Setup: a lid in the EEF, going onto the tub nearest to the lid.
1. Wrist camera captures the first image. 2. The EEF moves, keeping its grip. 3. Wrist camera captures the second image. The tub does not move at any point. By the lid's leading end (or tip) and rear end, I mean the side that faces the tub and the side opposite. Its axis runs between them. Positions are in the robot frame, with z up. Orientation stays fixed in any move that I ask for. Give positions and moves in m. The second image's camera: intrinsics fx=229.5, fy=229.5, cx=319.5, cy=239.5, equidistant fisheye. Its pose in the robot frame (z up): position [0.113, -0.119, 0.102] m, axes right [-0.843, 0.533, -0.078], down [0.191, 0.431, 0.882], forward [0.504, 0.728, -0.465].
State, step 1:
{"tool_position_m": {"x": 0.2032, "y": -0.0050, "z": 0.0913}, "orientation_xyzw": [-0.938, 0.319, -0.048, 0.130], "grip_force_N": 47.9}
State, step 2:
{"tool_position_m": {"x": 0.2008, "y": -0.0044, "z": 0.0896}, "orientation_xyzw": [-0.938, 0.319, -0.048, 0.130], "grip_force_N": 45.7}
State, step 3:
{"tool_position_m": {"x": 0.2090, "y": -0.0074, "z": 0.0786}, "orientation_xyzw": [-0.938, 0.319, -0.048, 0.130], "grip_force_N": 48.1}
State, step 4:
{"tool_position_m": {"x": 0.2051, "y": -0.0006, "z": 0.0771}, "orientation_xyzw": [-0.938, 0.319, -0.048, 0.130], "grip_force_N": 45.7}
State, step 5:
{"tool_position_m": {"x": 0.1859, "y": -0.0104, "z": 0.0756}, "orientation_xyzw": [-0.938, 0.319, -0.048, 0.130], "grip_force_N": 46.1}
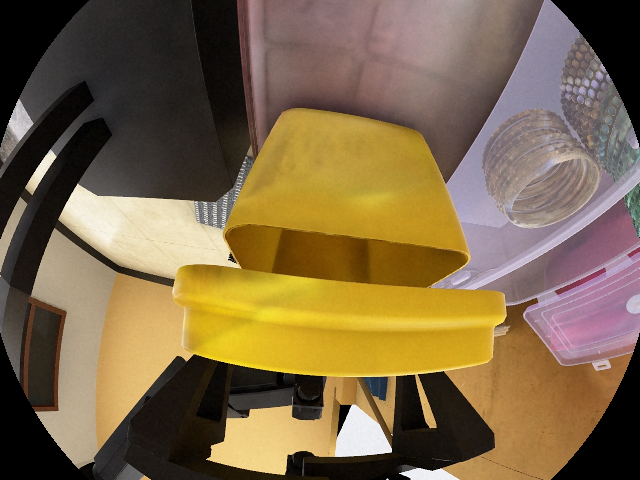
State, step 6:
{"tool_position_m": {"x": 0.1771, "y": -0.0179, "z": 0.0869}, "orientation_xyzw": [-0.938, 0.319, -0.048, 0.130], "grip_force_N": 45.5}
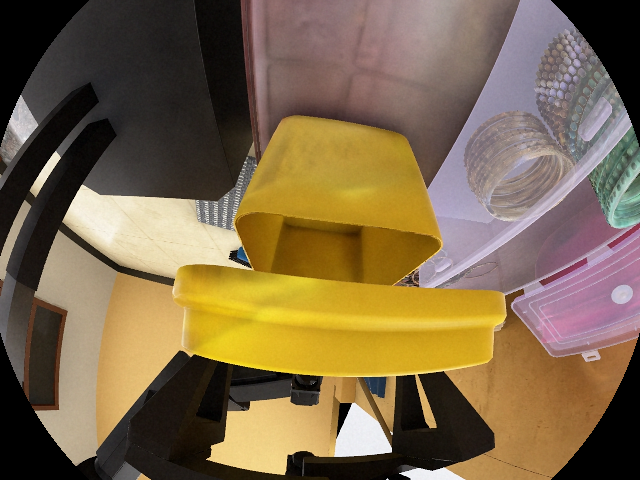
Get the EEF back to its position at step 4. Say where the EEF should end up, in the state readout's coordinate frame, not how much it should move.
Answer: {"x": 0.2051, "y": -0.0006, "z": 0.0771}
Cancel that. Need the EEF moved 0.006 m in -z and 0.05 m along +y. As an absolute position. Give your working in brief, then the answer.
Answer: Now at {"x": 0.1771, "y": -0.0179, "z": 0.0869}
Move by {"x": 0.0000, "y": 0.0500, "z": -0.0060}
x: 0.1771 + 0.0000 = 0.1771
y: -0.0179 + 0.0500 = 0.0321
z: 0.0869 - 0.0060 = 0.0809
So: {"x": 0.1771, "y": 0.0321, "z": 0.0809}
